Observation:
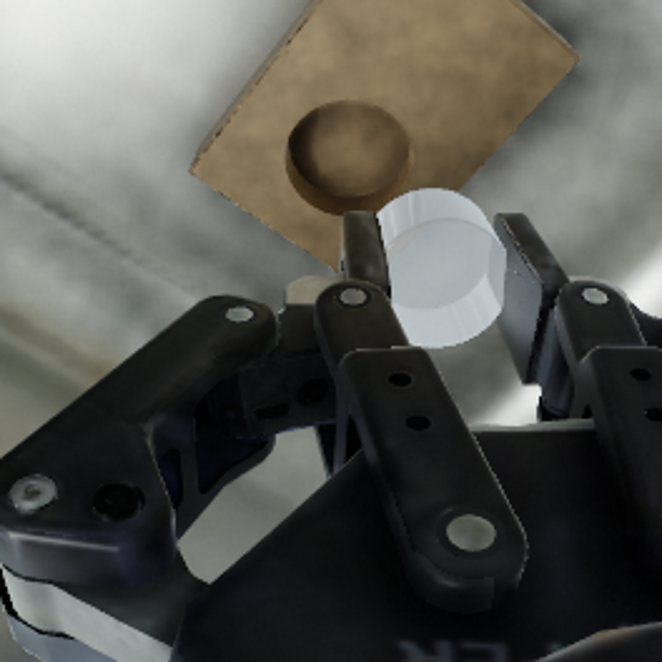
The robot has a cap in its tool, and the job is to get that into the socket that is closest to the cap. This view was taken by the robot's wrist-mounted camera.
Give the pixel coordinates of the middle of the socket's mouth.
x=348, y=160

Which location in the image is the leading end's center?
x=428, y=251

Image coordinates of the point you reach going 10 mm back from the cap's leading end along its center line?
x=435, y=270

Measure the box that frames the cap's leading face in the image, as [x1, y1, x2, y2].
[362, 188, 492, 309]

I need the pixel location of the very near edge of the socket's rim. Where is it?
x=342, y=100

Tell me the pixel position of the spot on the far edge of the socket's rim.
x=354, y=216

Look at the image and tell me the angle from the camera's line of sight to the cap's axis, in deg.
25.8°

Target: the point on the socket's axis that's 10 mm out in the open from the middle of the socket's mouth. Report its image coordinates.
x=348, y=178

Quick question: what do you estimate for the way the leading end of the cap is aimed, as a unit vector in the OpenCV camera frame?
[0.00, -0.32, 0.95]

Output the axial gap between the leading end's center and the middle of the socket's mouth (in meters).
0.0219 m

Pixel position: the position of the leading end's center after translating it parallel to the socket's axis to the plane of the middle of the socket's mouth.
x=421, y=205

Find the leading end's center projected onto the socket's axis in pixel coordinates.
x=348, y=202

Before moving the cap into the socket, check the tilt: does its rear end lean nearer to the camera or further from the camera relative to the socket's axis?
nearer

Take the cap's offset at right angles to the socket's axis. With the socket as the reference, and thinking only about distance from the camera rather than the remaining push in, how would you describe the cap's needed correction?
Closer to the camera

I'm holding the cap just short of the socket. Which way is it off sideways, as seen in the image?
Right.

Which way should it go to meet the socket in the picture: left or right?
Left
